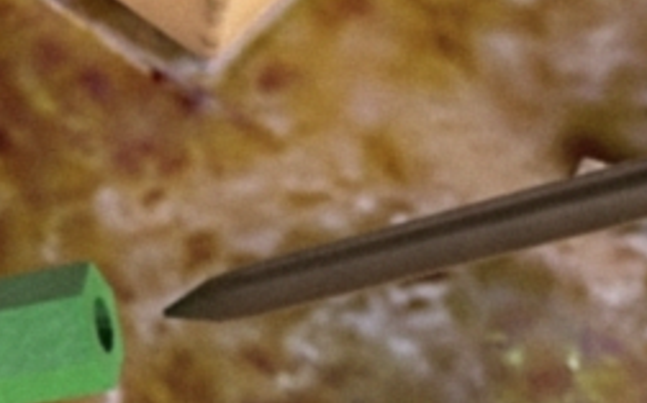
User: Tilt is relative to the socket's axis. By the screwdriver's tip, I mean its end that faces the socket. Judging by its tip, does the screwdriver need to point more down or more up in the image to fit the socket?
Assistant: up
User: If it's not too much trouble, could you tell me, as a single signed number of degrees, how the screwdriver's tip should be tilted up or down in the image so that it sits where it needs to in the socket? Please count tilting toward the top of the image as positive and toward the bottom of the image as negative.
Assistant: +3°
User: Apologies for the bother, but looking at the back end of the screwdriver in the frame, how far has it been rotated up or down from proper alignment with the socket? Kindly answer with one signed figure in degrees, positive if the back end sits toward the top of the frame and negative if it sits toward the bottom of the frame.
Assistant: +3°
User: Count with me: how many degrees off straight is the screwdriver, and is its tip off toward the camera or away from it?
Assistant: 21 degrees, away from the camera.
